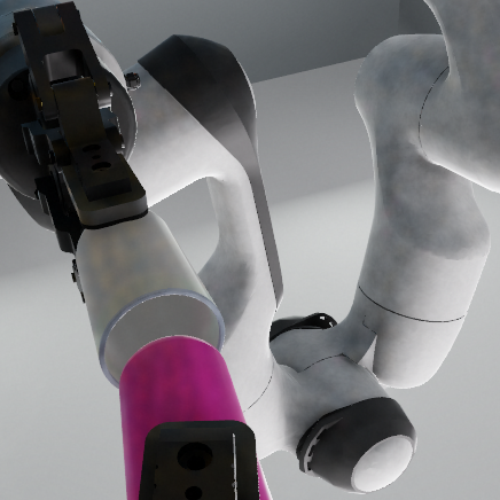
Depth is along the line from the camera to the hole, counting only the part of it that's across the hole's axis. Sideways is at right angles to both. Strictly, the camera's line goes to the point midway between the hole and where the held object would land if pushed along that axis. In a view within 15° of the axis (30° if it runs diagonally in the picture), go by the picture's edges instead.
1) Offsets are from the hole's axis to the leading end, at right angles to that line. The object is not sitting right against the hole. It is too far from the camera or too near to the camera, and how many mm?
Too far from the camera, by 7 mm.
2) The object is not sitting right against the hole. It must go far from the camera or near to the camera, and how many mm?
Near to the camera, by 7 mm.
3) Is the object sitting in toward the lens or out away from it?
out
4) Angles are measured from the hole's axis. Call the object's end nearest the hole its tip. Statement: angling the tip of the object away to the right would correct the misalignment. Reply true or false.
false
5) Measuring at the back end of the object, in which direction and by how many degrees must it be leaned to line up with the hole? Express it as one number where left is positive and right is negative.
-6.7°
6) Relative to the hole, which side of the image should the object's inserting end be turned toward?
Left
